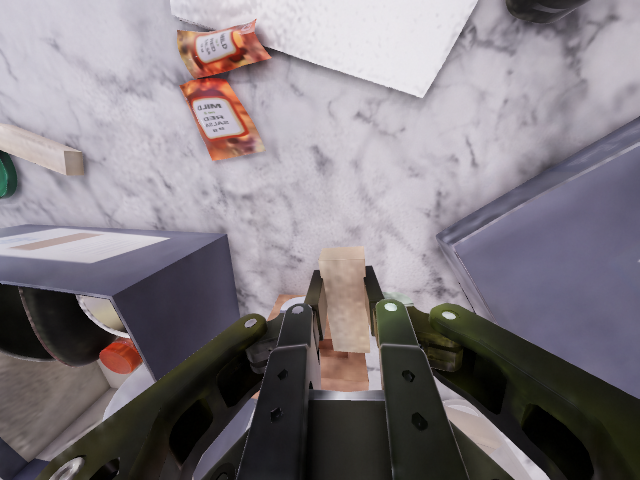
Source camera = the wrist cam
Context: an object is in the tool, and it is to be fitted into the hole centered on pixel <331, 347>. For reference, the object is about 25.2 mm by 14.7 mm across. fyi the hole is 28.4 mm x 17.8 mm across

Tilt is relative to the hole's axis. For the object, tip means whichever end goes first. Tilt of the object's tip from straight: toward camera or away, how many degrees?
Away, 5°
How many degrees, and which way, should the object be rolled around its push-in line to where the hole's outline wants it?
5° counterclockwise.
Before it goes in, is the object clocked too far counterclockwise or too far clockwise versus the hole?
clockwise
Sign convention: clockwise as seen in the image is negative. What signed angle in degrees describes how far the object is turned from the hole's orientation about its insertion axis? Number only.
-5
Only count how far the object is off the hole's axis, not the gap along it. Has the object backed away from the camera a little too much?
No
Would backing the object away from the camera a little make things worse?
No
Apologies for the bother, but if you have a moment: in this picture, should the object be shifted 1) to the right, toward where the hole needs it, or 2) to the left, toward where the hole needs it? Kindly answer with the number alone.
2
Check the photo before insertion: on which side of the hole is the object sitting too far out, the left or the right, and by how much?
The right, 15.7 mm
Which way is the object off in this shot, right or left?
It's off to the right.
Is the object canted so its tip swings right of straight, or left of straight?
Right
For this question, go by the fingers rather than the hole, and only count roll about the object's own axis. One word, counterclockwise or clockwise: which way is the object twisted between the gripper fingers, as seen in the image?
clockwise
